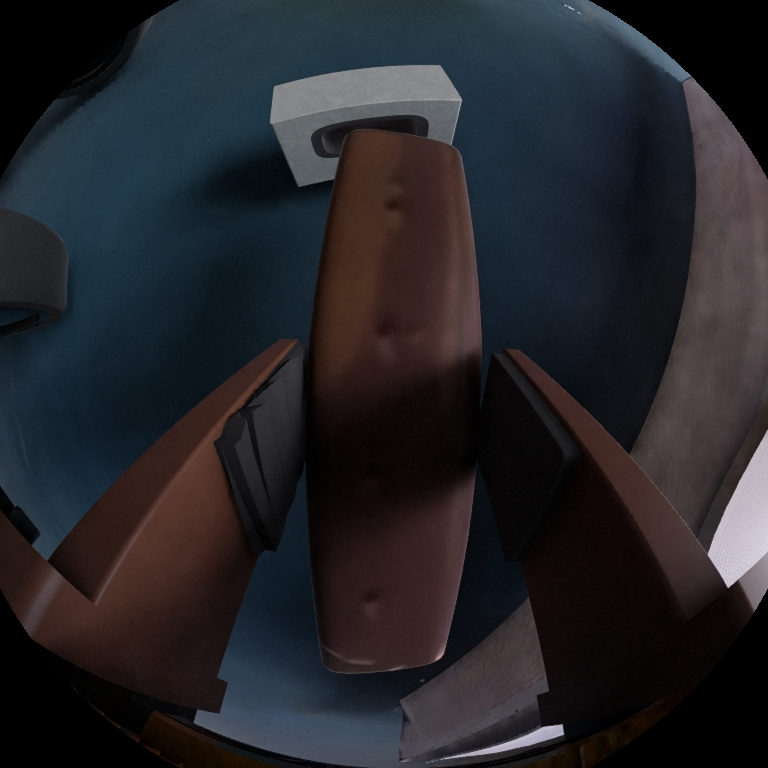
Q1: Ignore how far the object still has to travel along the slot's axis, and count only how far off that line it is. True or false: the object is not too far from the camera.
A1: True
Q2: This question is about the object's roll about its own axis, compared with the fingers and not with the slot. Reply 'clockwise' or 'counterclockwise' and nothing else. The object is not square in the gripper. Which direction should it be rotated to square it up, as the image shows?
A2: counterclockwise
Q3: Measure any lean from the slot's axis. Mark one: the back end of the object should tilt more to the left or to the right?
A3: right
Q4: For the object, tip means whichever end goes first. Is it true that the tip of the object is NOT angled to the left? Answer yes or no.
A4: yes
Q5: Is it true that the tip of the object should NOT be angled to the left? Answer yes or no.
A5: no
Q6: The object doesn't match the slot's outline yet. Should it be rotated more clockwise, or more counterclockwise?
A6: It should be rotated more counterclockwise.
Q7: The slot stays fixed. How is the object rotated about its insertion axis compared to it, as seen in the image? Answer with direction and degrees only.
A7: clockwise 11 degrees
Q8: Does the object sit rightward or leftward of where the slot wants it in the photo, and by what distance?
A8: Rightward, 9.7 mm
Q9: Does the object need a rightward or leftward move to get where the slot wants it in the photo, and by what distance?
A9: Leftward, 9.7 mm
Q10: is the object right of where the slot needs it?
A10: yes
